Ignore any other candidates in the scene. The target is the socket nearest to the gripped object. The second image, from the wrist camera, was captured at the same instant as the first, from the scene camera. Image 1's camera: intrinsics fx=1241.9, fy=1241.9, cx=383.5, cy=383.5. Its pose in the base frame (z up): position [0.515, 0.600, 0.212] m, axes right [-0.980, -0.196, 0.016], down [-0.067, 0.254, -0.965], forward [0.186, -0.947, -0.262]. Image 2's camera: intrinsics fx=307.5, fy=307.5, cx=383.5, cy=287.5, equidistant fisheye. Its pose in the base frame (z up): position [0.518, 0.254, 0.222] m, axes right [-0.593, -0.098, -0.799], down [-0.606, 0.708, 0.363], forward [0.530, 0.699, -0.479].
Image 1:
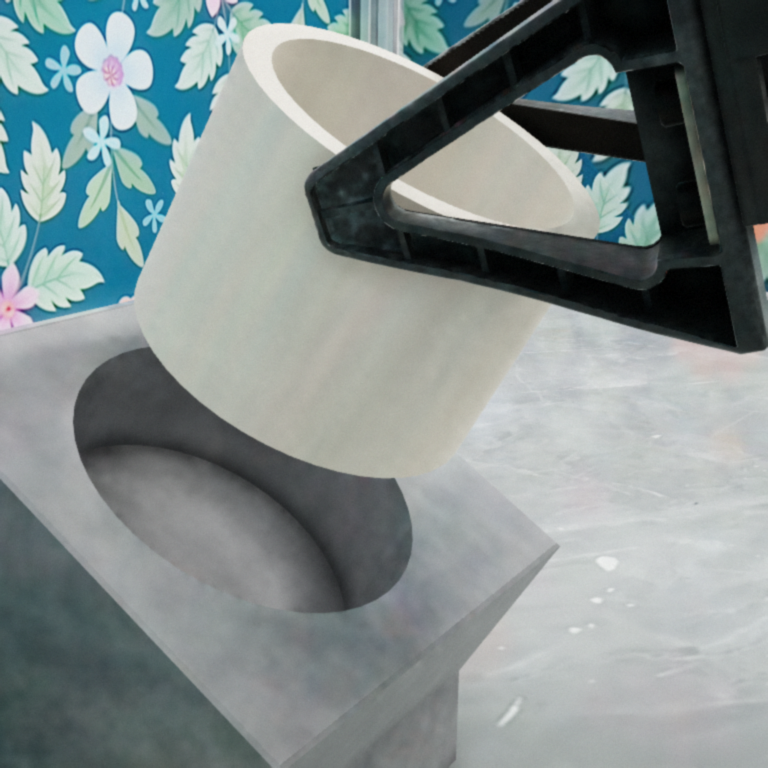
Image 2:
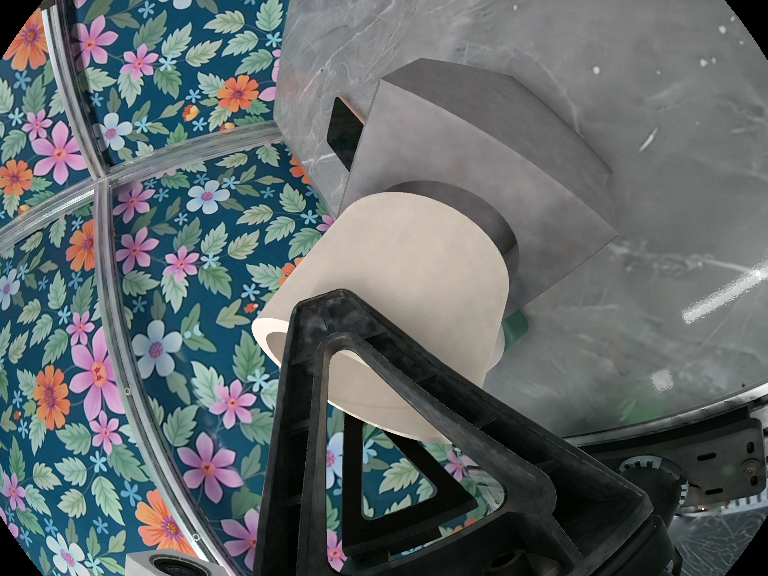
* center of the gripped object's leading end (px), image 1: [305, 353]
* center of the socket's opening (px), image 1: [251, 468]
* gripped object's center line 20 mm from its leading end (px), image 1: [344, 282]
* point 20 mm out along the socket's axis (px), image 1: [290, 403]
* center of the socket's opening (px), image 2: [437, 251]
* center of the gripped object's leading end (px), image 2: [416, 272]
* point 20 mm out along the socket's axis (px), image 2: [425, 280]
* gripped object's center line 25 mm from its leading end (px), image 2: [392, 318]
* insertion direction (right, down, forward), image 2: [0.39, -0.74, 0.55]
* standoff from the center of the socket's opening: 26.3 mm
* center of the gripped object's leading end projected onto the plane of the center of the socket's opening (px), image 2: [433, 234]
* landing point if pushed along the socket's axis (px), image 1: [255, 437]
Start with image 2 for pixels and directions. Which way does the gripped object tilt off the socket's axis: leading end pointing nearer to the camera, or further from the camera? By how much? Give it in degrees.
0°
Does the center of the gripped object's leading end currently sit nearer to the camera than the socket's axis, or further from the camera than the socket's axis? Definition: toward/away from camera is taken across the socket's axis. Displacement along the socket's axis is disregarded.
nearer
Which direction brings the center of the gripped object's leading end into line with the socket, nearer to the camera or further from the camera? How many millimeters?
further, 10.3 mm
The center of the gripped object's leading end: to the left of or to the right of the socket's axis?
left
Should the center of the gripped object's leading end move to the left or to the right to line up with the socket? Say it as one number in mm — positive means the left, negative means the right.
-5.3
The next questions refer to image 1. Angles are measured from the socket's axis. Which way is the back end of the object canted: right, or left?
It's canted left.
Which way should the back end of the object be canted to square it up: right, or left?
It should be canted right.
